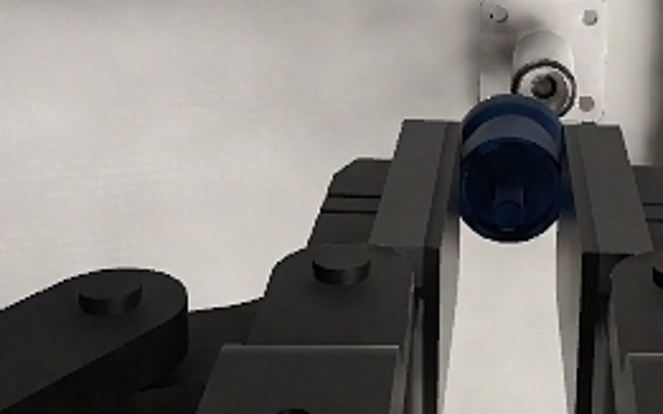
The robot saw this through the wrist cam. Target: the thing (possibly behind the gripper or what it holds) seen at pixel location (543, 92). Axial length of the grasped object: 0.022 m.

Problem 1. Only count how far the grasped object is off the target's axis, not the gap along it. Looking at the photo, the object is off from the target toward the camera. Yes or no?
No
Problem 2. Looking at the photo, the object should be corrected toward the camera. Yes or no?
Yes
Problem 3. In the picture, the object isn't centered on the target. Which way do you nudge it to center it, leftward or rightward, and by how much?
Rightward, 4 mm
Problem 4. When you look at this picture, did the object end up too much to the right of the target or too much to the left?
left
